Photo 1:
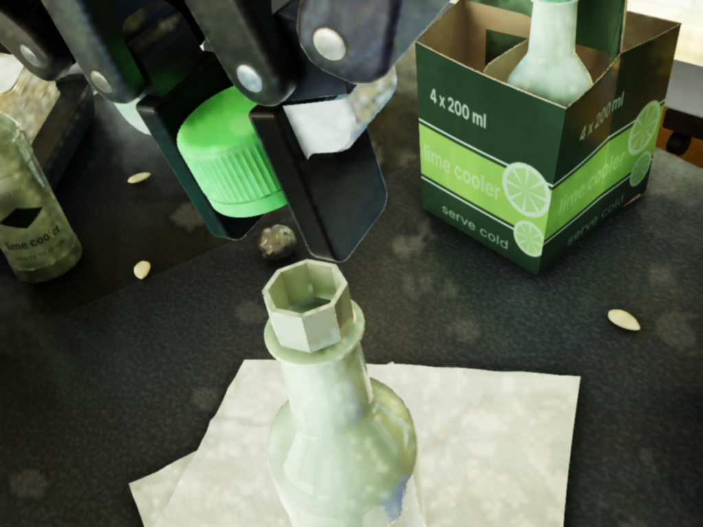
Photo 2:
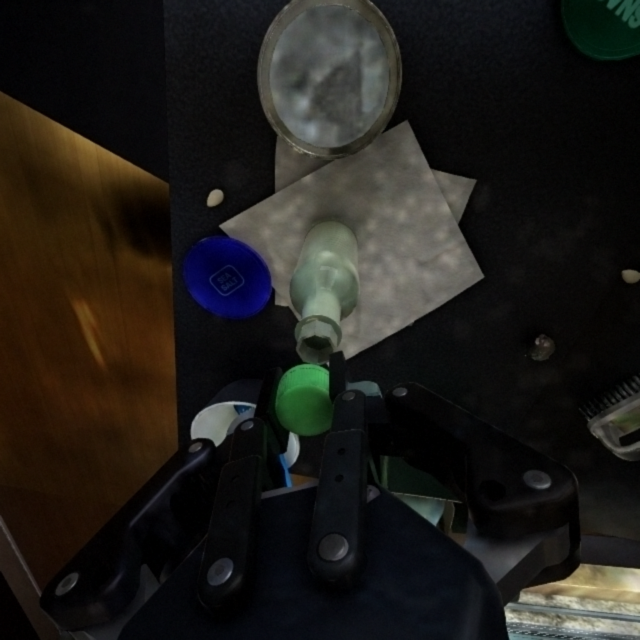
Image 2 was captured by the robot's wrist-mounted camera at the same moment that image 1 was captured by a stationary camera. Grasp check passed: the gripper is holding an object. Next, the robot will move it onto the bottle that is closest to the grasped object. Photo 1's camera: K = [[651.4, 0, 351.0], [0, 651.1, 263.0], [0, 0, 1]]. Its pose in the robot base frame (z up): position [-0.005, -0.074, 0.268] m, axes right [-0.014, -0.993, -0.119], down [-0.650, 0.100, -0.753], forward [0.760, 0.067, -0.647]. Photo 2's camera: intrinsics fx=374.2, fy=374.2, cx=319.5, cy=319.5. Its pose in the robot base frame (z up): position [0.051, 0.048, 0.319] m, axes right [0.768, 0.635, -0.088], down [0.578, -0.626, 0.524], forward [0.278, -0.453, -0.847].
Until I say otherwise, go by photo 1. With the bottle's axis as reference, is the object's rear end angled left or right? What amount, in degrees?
12 degrees left

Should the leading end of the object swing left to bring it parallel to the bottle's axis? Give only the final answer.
yes

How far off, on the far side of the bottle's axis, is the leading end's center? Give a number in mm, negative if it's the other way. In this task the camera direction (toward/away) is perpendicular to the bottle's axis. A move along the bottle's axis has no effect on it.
-1.5

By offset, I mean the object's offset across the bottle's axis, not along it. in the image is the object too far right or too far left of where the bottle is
too far left

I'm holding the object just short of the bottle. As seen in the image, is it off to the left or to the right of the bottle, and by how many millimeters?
To the left, 2.2 mm
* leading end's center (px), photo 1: (267, 175)
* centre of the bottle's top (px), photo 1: (303, 286)
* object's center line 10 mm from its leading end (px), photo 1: (247, 136)
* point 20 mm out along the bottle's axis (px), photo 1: (289, 221)
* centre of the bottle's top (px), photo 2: (316, 349)
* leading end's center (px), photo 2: (308, 390)
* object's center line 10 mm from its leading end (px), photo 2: (307, 403)
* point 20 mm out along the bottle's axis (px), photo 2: (312, 374)
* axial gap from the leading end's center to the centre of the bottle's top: 33.8 mm
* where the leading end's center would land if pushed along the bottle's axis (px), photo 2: (315, 345)
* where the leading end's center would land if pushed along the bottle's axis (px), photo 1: (296, 293)

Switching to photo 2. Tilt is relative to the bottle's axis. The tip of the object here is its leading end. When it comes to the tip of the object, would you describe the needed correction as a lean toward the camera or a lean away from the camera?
Toward

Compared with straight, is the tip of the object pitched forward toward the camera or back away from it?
The tip is pitched back away from the camera.
